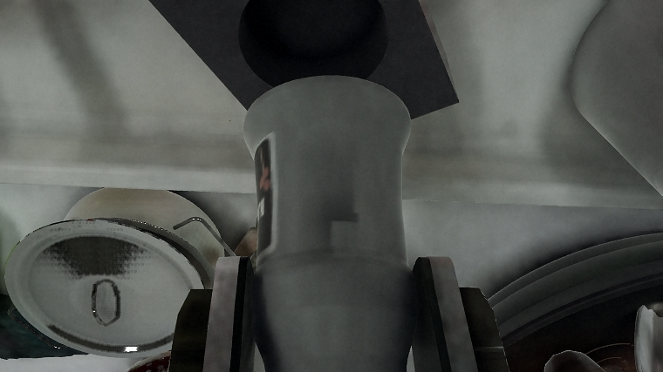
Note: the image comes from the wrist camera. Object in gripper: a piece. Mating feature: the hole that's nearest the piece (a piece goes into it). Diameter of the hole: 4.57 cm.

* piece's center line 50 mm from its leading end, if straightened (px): (335, 302)
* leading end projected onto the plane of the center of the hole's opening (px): (323, 46)
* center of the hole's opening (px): (314, 41)
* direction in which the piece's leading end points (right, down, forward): [-0.03, -0.89, 0.46]
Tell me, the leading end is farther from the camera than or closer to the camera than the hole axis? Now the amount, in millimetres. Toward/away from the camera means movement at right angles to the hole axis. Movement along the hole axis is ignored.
farther, 2.3 mm
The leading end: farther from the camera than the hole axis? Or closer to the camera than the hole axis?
farther
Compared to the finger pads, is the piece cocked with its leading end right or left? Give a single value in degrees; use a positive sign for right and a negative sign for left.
0
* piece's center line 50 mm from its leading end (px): (334, 315)
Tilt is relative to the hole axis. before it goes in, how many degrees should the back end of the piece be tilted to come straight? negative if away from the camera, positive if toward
+10°
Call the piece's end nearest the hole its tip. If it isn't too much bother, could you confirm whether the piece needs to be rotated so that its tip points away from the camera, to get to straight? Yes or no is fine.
Yes
